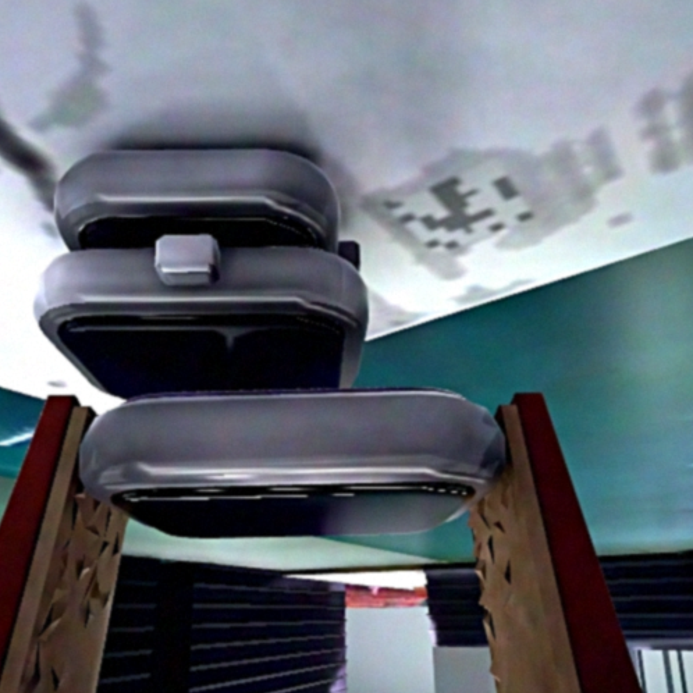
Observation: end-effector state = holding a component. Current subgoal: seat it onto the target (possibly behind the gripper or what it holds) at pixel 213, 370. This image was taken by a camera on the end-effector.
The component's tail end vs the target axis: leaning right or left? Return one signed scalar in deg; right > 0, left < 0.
0

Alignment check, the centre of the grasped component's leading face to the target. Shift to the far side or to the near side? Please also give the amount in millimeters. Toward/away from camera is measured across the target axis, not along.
15.0 mm to the far side

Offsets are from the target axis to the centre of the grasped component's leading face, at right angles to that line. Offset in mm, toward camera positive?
15.0 mm

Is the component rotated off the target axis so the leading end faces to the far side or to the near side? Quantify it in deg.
1° to the far side

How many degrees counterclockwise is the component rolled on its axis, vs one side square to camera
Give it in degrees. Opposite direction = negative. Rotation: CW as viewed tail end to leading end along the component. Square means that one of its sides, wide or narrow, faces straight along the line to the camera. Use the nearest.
2
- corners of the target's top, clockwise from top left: (36, 321), (350, 318), (339, 404), (116, 406)
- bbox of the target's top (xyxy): [36, 318, 350, 406]
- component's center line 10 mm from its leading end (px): (296, 491)
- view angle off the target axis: 68°
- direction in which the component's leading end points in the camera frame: [-0.02, -0.97, 0.25]
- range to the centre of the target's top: 10.7 cm
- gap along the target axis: 13.7 mm
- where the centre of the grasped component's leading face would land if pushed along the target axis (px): (295, 334)
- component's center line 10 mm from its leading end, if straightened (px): (295, 491)
